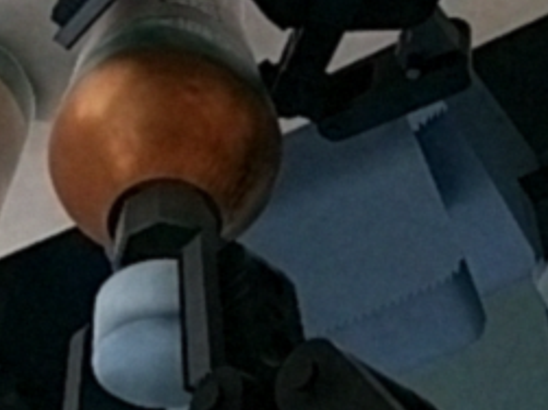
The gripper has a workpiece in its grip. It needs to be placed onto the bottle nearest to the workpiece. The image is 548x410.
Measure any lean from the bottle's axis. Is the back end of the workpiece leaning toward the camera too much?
No
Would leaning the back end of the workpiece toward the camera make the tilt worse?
No
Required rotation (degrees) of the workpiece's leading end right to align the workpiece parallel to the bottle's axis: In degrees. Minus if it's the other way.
2
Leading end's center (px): (165, 305)
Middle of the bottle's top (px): (165, 259)
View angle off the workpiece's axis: 48°
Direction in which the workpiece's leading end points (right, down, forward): [-0.05, -0.59, 0.81]
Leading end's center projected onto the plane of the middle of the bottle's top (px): (165, 259)
